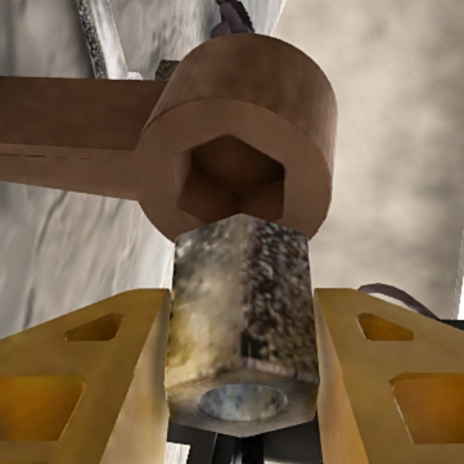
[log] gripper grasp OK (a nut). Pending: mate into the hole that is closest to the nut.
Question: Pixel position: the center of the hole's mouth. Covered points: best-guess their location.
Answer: (228, 186)

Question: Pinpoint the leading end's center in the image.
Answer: (241, 257)

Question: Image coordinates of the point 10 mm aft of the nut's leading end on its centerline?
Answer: (242, 329)

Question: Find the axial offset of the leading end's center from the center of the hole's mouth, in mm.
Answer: 20.2

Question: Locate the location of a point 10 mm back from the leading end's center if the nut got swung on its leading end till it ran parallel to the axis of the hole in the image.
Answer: (228, 314)

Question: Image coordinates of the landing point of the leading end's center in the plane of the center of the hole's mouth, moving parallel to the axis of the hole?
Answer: (262, 168)

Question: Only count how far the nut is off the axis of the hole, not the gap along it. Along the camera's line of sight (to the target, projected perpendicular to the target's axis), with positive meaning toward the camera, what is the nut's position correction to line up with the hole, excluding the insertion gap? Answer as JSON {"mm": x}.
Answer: {"mm": -5.2}

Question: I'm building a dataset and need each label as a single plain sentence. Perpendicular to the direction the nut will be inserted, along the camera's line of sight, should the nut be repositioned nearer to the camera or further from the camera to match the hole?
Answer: It should be repositioned further from the camera.

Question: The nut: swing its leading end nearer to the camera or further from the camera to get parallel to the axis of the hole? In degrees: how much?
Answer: 13° further

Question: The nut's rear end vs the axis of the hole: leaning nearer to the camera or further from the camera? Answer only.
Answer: further

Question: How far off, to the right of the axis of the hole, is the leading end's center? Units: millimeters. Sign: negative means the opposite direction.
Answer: 4.5

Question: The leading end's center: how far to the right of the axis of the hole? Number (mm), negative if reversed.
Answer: 4.5
